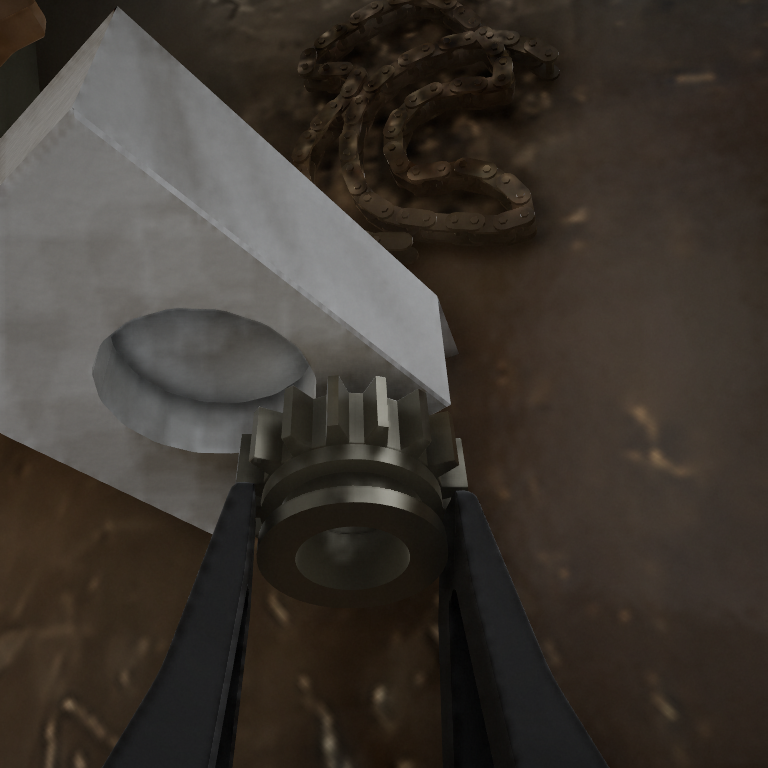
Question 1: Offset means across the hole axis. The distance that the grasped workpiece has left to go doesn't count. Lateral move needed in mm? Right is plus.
-26.3 mm
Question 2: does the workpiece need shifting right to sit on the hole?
no
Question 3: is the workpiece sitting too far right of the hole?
yes
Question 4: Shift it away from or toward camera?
Toward
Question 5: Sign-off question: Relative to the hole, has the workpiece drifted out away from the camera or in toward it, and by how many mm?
Out away from the camera, 1.9 mm
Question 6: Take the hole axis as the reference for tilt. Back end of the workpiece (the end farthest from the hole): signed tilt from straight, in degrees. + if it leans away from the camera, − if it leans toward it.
-4°
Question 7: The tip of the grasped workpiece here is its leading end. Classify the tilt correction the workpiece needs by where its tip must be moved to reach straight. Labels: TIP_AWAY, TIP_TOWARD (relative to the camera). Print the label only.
TIP_TOWARD
